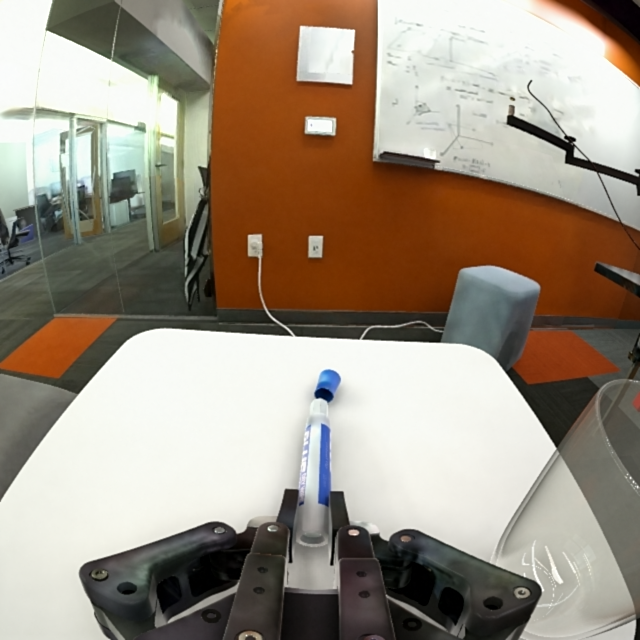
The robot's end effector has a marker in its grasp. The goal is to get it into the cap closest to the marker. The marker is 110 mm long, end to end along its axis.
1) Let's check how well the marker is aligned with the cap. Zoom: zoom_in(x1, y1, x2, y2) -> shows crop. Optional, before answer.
zoom_in(270, 340, 370, 440)
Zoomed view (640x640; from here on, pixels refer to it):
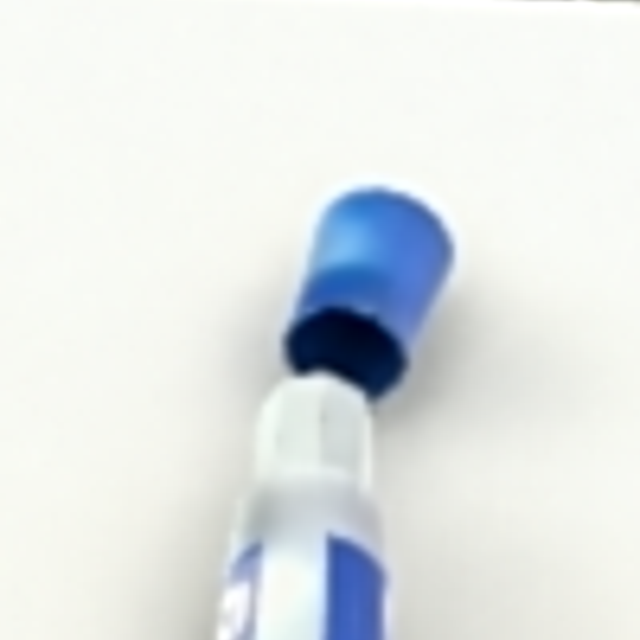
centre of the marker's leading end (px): [316, 418]
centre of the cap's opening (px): [344, 353]
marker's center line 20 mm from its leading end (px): [310, 528]
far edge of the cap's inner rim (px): [329, 394]
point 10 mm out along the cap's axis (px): [325, 404]
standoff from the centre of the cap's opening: 17 mm
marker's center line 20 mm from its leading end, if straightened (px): [271, 534]
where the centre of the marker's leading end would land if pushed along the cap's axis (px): [349, 330]
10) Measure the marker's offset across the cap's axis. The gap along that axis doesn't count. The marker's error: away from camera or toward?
Toward the camera.
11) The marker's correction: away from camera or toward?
Away from the camera.
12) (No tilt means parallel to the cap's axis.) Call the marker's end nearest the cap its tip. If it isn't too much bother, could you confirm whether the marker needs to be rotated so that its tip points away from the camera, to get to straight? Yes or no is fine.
No
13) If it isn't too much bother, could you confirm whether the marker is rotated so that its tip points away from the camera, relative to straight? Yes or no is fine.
Yes
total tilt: 13°
